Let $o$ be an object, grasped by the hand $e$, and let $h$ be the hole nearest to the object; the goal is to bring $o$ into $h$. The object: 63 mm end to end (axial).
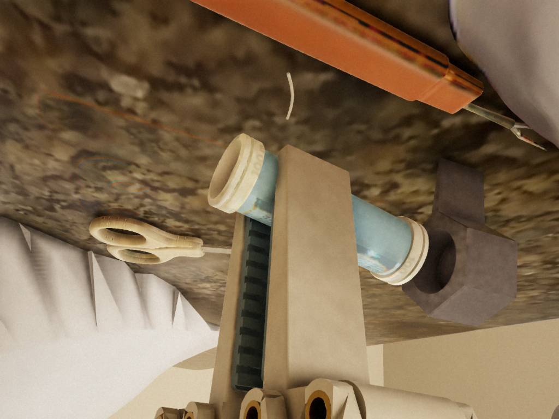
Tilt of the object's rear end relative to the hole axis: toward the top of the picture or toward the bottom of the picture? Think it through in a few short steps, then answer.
Leading end at (403, 254)
50 mm back along its center line: (261, 186)
If it were straight, that would be at (247, 213)
The difference has a component of 29.7 px toward the top of the picture
At about 3.78 px/mm, that's 29.7 / 3.78 = 7.9 mm
Its rear end leans asin(7.9 / 50) = 9° that way, so its leading end points toward the bottom of the picture
Answer: up

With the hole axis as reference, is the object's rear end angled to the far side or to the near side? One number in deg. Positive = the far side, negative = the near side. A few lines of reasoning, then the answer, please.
If it were straight, the object would be seen about 56° from end-on
It's seen about 52° from end-on
Its rear end leans 56 - 52 = 4° to the near side, so its leading end points to the far side
Answer: -4

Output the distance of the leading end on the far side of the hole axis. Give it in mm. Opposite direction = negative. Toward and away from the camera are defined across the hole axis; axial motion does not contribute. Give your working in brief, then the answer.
Leading end at (403, 254), hole at (431, 261)
Gap along the axis ≈ 15.8 mm
Pushed straight in, it lands at (446, 264)
Its miss has a component of 14.7 px to the near side
Scale that way ≈ 2.06 px/mm
Offset = 14.7 / 2.06 = 7.1 mm
Answer: -7.1
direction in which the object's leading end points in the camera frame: [0.84, 0.39, 0.37]
